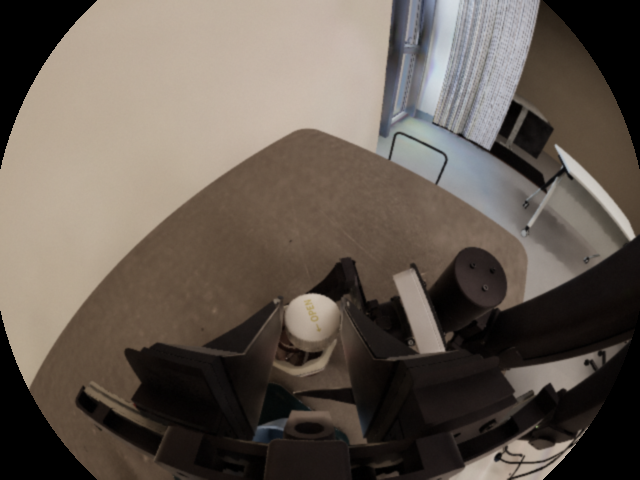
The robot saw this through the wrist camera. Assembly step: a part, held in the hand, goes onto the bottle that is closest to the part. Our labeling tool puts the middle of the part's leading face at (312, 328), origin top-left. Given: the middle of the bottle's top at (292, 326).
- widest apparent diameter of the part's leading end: 52 px
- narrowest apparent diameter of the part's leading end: 46 px
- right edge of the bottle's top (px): (312, 327)
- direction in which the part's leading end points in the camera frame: [-0.03, 0.75, 0.66]
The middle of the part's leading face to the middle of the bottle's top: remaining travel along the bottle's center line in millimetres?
Can't tell exactly when looking along the axis: roughly 3 to 19 mm. A look from the side would settle it.
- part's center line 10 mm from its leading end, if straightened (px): (312, 324)
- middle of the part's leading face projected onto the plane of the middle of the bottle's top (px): (312, 332)
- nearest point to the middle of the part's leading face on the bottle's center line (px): (290, 322)
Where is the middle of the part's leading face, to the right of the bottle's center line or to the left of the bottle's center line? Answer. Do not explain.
right
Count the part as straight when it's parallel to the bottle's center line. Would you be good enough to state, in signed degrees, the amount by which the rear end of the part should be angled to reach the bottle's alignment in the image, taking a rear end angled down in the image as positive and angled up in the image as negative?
+14°
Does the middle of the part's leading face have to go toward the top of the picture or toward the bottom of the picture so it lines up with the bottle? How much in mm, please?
3.1 mm up
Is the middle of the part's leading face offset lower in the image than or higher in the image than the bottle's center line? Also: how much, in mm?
3.1 mm lower
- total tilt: 14 degrees
